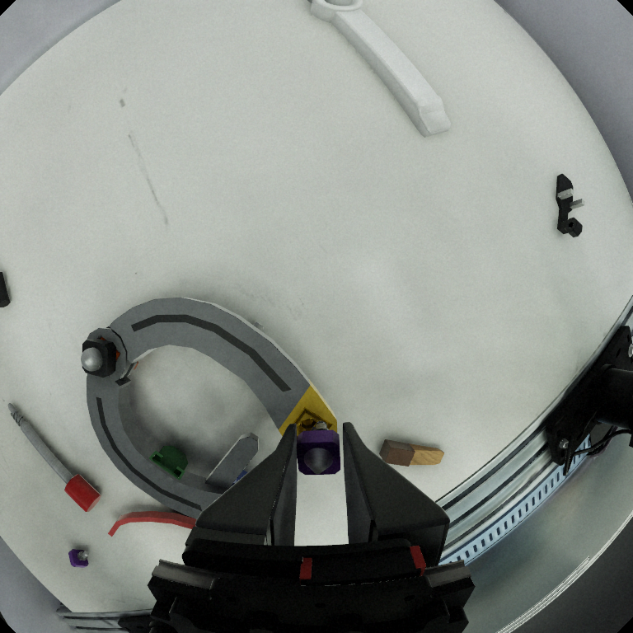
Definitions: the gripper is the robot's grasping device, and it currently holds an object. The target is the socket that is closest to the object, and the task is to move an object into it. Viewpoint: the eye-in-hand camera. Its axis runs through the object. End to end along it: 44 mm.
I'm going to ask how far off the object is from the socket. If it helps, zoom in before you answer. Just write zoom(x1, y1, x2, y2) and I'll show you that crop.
zoom(280, 360, 380, 460)
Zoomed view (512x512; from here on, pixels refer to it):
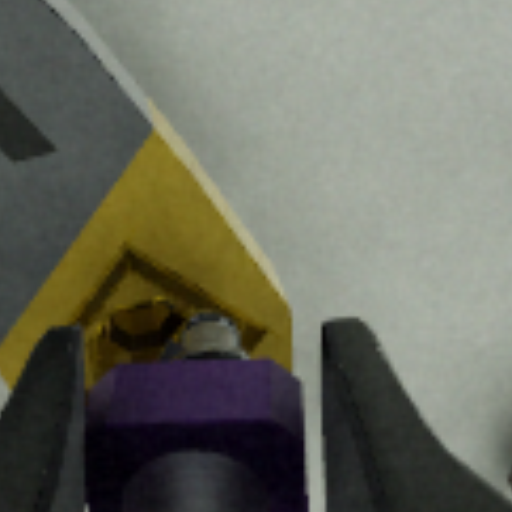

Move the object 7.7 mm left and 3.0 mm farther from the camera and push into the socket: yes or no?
No. Swing the object's tail end 10° right and 7° closer to the camera, pivoting on its leading end. Then make that move, and push it straight in.

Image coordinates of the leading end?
(209, 327)

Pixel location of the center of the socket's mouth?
(147, 353)

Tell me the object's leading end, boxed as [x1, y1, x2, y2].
[182, 304, 237, 349]

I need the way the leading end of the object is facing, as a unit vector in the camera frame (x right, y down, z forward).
[0.05, -0.19, 0.98]

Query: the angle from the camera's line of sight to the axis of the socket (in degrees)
24°

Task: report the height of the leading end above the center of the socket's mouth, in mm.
3.2 mm

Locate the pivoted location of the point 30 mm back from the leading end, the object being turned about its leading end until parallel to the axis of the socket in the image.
(242, 442)

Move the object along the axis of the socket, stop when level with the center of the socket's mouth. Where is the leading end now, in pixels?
(207, 316)
